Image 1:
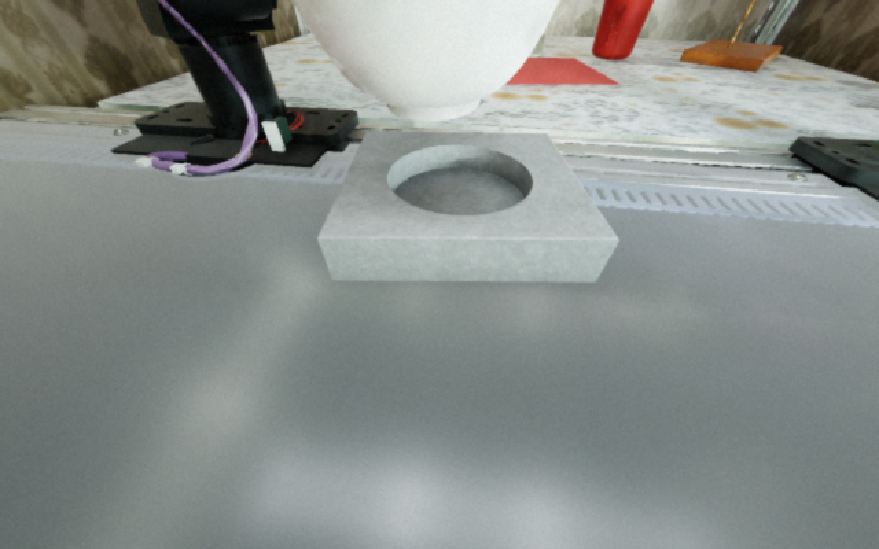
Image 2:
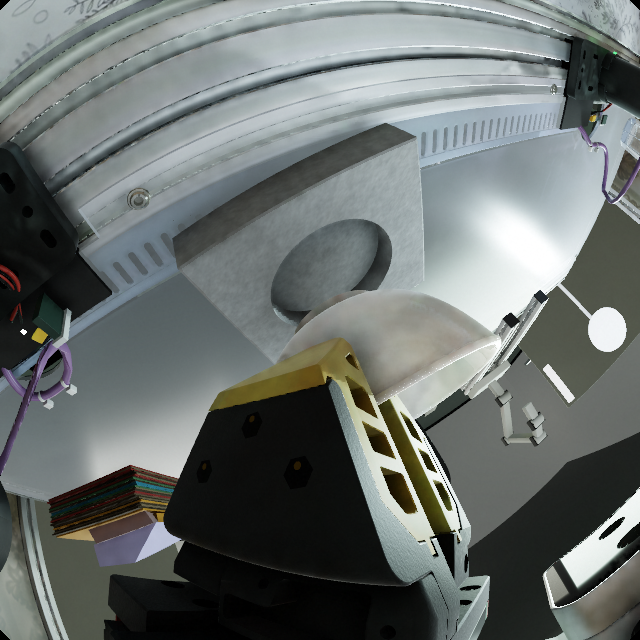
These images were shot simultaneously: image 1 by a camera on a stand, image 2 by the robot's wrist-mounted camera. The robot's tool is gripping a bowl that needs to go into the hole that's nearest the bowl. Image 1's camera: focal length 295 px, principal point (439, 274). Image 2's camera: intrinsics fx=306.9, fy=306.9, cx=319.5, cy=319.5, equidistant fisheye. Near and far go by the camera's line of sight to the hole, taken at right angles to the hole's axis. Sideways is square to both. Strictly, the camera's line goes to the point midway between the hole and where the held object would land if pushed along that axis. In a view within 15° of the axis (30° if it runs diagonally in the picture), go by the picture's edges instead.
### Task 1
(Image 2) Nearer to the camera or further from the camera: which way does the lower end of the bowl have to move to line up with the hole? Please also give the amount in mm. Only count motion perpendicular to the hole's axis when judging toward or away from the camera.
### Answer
Further, 14.1 mm
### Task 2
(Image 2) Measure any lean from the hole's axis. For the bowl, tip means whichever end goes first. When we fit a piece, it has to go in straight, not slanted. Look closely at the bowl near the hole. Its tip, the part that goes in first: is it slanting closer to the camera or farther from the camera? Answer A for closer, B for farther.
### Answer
A
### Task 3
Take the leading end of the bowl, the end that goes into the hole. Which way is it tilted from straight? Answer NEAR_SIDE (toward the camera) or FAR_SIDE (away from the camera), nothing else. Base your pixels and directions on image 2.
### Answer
NEAR_SIDE
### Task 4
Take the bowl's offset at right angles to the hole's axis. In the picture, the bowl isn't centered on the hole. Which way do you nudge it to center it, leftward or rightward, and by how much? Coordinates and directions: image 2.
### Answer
Rightward, 14.0 mm
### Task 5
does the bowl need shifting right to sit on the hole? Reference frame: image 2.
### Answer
yes
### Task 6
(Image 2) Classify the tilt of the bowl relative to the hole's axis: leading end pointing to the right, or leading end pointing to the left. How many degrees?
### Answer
Right, 3°
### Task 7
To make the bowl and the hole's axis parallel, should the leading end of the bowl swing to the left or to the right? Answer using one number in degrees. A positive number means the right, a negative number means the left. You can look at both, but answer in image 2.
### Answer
-3
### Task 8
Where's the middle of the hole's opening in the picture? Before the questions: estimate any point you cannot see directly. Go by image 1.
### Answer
(459, 174)
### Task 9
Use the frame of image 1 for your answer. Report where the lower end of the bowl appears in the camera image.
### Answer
(433, 101)
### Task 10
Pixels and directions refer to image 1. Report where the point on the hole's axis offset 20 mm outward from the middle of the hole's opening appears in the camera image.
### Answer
(461, 140)
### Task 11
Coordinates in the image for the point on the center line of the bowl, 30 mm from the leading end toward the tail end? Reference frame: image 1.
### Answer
(430, 31)
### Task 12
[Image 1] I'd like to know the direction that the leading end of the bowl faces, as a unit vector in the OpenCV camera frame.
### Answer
[0.04, 0.64, 0.77]
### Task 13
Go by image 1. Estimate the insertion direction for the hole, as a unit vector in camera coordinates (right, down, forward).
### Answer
[-0.01, 0.70, 0.72]
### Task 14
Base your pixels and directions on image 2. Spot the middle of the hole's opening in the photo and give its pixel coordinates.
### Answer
(335, 279)
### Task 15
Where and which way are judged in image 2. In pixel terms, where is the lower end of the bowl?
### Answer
(337, 322)
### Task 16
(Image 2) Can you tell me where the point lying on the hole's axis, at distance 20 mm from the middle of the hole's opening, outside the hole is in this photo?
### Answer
(351, 300)
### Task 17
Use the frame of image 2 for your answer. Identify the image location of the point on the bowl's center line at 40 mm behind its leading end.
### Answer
(374, 387)
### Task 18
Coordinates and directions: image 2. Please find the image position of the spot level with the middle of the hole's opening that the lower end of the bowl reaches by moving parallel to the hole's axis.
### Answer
(308, 280)
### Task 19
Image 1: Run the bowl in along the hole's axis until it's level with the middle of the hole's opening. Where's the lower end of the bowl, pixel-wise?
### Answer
(433, 164)
